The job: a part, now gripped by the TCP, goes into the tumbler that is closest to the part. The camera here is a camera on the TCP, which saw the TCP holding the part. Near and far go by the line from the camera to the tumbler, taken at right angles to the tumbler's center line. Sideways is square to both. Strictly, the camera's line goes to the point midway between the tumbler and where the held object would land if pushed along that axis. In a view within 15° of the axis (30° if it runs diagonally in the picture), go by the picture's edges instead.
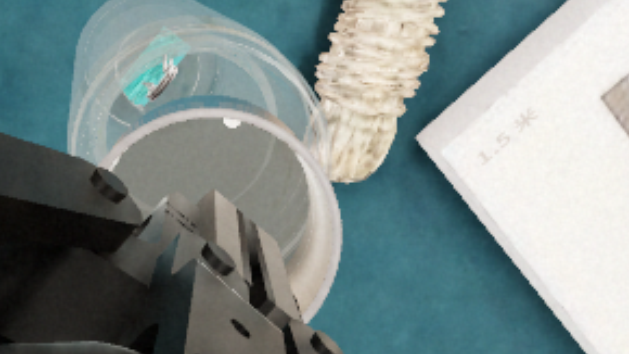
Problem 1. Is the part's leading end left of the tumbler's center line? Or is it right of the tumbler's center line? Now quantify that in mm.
Left, 4 mm
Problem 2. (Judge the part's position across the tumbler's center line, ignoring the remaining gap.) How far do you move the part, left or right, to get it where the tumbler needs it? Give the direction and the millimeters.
4 mm right
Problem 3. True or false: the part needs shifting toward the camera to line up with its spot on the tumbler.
True
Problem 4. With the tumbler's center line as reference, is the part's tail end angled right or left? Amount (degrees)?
Left, 6.9°
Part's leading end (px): (208, 204)
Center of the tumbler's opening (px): (207, 165)
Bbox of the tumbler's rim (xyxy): [90, 51, 318, 277]
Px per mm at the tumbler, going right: 4.3
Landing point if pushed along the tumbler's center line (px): (196, 179)
